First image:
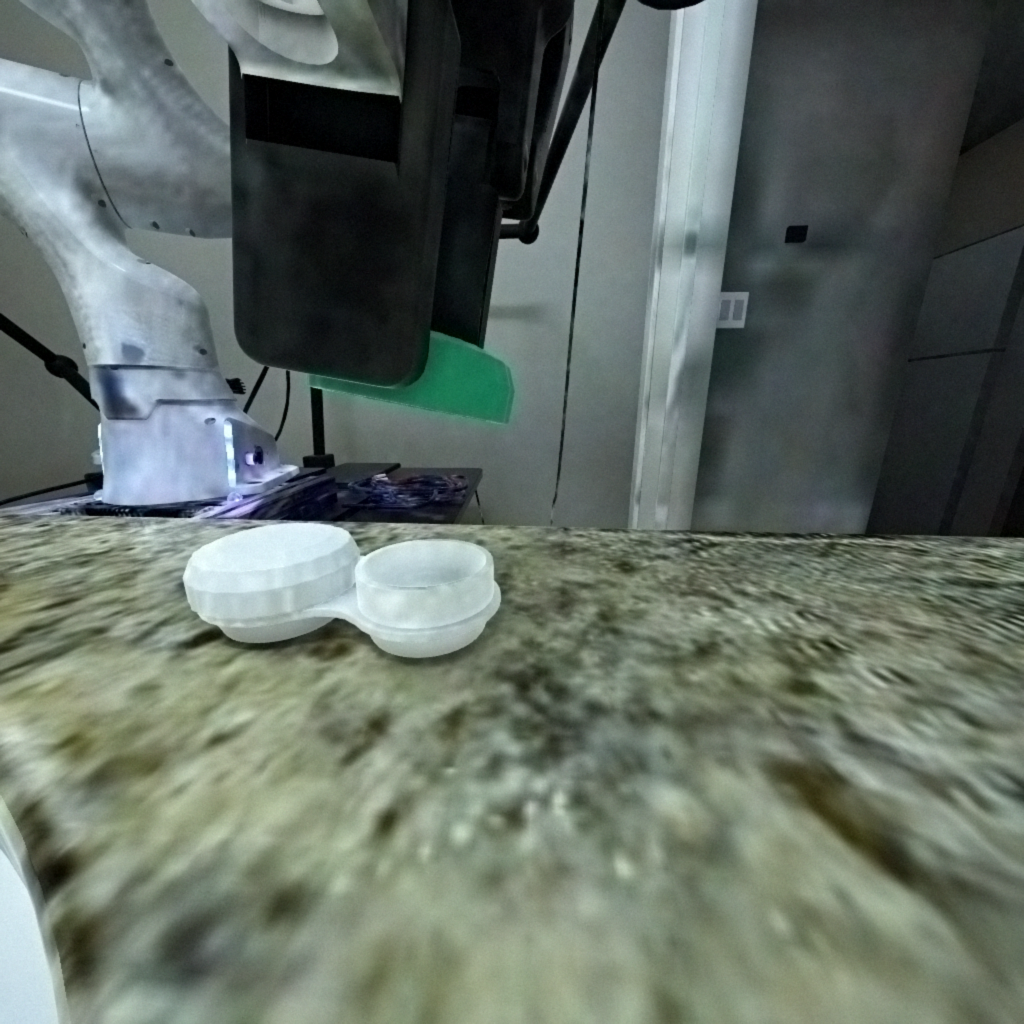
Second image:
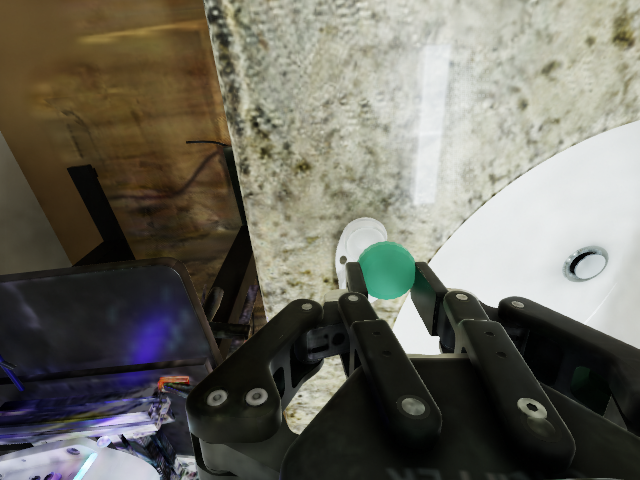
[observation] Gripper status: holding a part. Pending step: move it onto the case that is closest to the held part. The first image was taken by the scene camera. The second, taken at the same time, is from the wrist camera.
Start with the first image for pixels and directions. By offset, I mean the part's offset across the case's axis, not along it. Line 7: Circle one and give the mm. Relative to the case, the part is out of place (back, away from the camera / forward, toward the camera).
Forward, toward the camera, 6.5 mm
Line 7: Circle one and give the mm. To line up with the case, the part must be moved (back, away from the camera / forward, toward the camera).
Back, away from the camera, 6.5 mm
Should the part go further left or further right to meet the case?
right
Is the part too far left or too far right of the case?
left
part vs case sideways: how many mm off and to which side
0.6 mm, left
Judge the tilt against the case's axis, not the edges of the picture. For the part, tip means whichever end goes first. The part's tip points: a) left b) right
a
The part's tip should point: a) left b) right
b
